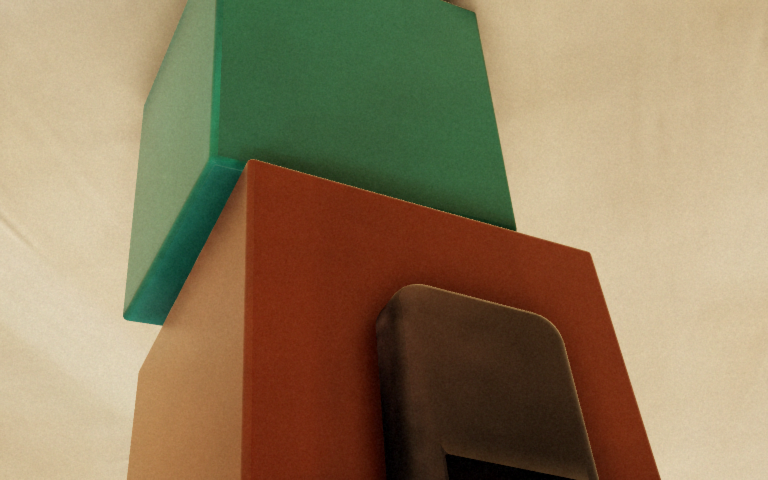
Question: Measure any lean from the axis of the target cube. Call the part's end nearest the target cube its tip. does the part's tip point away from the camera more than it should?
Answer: yes
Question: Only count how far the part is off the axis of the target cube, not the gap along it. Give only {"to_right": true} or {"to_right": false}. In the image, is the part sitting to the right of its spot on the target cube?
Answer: {"to_right": true}
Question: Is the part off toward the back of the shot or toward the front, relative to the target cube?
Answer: Toward the back
